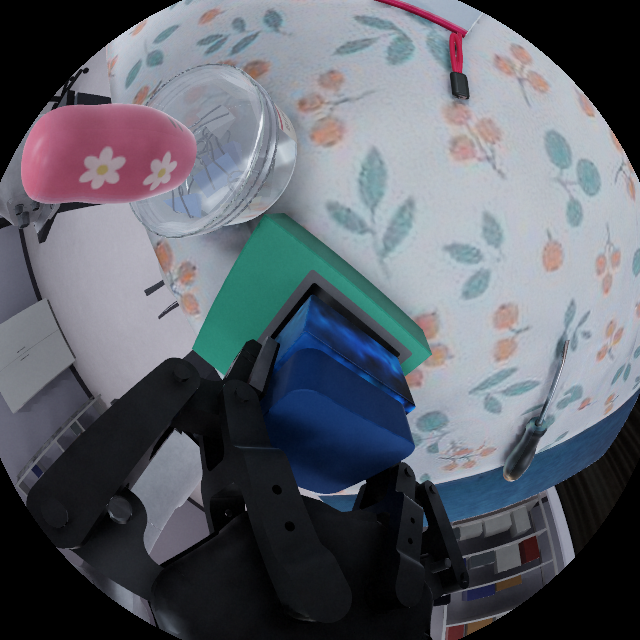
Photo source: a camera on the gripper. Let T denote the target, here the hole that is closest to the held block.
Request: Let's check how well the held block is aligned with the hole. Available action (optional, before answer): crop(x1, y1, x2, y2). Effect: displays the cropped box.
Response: crop(240, 240, 530, 530)
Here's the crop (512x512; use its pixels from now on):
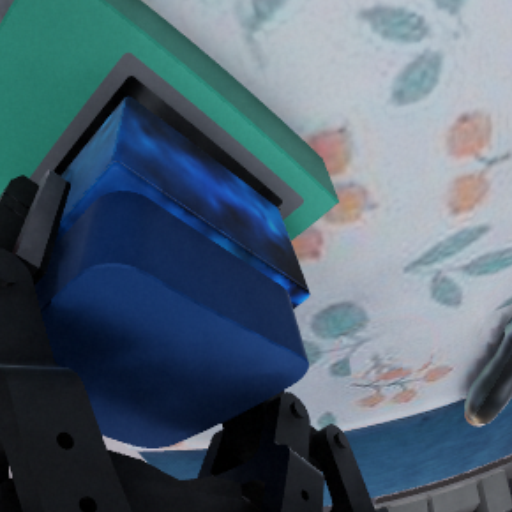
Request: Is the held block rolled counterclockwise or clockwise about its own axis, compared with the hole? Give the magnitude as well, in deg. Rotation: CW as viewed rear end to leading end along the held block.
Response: clockwise, 0.5°
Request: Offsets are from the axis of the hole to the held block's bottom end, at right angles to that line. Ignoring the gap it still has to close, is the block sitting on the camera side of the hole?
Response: No
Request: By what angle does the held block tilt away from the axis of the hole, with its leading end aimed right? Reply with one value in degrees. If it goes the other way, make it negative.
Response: -8.5
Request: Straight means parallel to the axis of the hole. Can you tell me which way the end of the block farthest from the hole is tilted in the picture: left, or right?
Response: Right
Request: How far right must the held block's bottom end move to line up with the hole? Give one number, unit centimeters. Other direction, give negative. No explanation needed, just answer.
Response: -0.09
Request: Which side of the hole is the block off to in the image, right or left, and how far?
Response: Right, 0.9 mm
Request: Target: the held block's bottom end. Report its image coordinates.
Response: (145, 222)
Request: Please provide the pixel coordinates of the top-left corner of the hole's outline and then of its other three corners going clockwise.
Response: (130, 73), (284, 201), (161, 298), (28, 202)
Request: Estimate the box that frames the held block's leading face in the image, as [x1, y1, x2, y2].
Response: [18, 93, 280, 311]
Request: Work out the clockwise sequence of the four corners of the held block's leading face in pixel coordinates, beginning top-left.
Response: (127, 93), (280, 209), (158, 311), (18, 229)
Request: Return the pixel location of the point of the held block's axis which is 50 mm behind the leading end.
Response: (139, 348)
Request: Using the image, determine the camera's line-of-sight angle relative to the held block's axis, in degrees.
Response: 37.2°
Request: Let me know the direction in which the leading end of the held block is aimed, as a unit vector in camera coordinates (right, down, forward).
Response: [0.04, -0.44, 0.90]
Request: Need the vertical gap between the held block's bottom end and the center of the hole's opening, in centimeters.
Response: 0.68 cm
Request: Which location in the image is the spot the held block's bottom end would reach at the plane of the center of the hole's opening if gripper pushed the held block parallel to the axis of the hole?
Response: (149, 210)
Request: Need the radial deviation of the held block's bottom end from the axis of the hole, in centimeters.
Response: 0.27 cm
